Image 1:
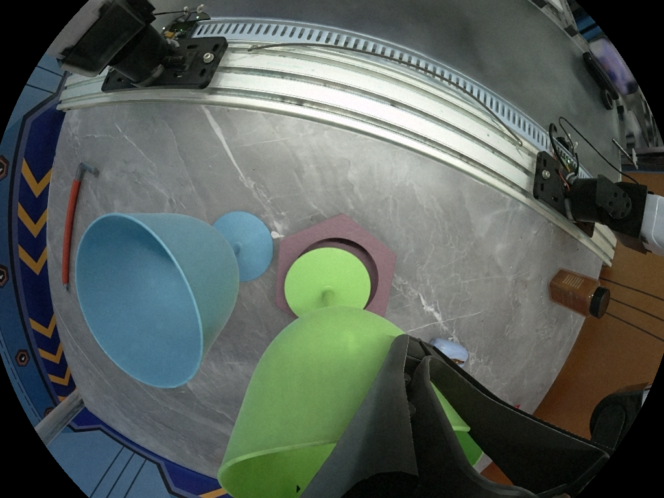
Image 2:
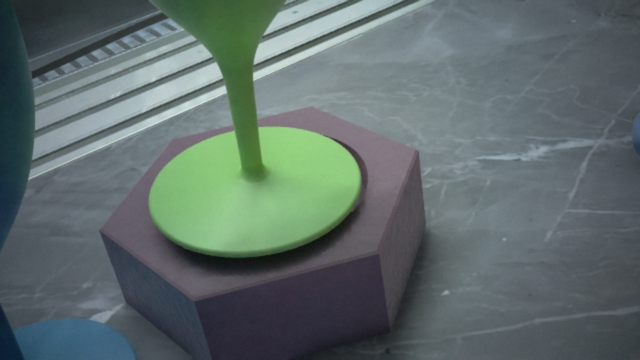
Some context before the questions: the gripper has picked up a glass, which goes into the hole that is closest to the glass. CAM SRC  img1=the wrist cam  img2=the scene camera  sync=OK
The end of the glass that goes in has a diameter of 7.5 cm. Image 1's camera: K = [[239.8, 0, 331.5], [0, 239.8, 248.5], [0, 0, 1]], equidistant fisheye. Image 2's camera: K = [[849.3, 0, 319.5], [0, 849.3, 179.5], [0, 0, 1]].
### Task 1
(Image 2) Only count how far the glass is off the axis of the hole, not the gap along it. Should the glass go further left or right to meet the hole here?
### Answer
right

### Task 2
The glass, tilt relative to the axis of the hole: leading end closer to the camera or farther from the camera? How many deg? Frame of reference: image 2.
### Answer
2.2° farther

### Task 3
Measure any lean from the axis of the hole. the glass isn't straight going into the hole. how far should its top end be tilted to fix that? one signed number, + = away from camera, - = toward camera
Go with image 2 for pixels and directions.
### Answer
+2.2°

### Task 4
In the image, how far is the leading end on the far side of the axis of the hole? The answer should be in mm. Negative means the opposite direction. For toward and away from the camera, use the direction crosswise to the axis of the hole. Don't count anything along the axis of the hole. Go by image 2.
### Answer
-8.2

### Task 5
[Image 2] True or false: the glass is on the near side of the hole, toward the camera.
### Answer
True

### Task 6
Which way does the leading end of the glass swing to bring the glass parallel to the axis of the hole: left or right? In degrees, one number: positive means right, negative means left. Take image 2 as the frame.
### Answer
3.4

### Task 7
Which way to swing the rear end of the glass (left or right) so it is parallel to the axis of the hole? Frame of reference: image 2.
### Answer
left

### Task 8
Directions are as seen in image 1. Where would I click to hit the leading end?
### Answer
[327, 289]

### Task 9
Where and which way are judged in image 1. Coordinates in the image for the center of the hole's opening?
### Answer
[335, 281]

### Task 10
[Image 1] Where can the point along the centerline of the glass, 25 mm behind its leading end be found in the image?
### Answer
[329, 302]

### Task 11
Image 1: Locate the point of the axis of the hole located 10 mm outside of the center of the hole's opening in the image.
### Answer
[335, 285]

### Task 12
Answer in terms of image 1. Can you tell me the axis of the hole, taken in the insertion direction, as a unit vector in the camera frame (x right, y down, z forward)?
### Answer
[-0.05, -0.17, 0.98]

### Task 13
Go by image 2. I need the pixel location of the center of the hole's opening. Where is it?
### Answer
[261, 188]

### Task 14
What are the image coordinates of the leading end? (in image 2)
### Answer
[255, 188]

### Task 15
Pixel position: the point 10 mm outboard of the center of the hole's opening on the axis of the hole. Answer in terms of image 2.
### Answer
[256, 165]

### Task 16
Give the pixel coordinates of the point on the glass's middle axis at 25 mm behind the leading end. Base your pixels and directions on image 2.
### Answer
[246, 128]

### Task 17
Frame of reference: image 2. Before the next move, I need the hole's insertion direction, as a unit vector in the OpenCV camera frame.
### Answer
[0.15, 0.82, 0.56]

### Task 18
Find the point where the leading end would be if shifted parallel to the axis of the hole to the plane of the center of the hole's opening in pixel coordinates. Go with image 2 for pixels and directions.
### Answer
[258, 201]

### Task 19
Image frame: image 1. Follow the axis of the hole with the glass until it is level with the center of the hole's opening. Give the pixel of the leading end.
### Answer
[327, 287]

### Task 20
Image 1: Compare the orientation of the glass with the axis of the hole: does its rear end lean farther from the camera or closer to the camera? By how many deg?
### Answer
4.0° farther
